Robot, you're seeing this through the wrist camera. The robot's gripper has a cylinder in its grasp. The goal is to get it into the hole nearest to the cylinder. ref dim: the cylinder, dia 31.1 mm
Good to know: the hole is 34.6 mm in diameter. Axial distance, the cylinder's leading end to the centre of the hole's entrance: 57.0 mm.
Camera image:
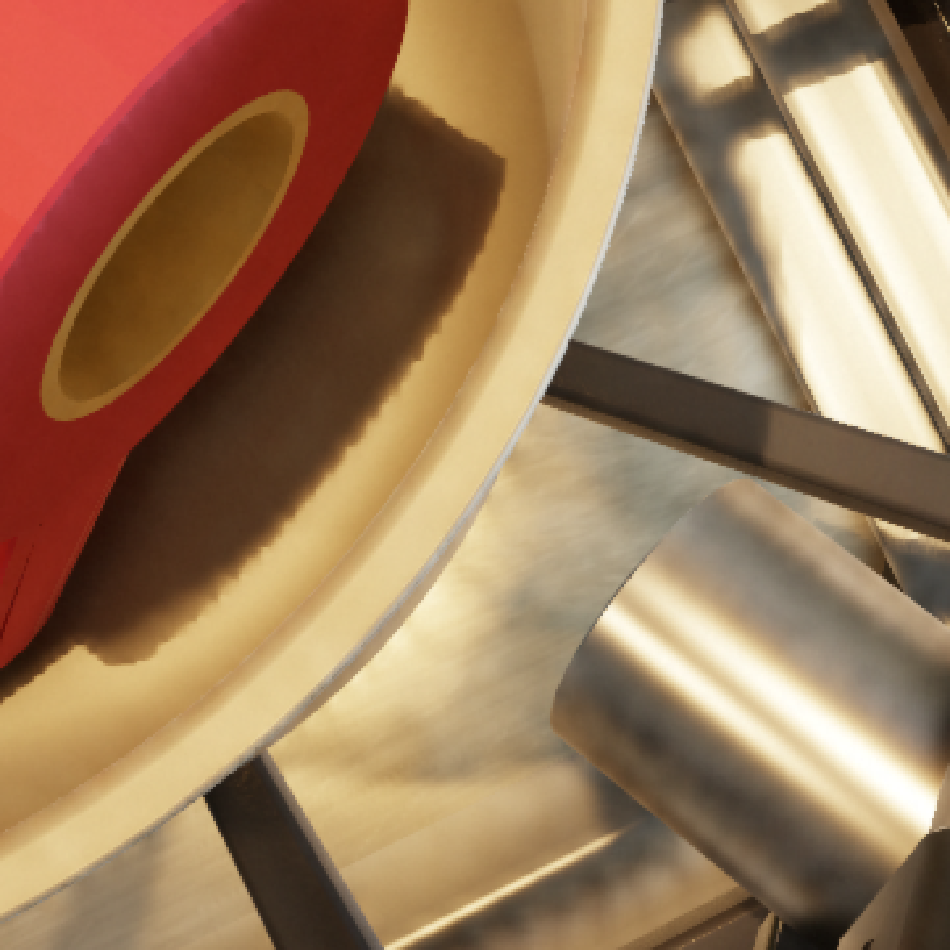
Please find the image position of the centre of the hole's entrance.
(180, 258)
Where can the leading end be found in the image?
(654, 606)
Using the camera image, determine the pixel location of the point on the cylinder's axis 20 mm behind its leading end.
(815, 733)
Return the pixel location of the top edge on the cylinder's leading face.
(752, 480)
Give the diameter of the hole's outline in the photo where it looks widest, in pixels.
357
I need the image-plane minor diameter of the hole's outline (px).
105
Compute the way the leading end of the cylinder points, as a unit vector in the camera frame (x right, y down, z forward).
[-0.77, -0.59, 0.24]
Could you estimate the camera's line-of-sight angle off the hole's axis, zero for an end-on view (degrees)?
74
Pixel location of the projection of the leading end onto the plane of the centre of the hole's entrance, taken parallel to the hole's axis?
(184, 255)
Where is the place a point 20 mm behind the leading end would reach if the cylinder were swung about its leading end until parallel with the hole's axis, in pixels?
(818, 729)
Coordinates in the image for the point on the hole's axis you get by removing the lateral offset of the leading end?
(651, 610)
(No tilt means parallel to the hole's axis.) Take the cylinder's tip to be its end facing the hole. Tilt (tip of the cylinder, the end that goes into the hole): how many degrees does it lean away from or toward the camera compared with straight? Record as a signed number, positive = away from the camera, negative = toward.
14°
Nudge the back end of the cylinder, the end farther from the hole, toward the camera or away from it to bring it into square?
Away from it
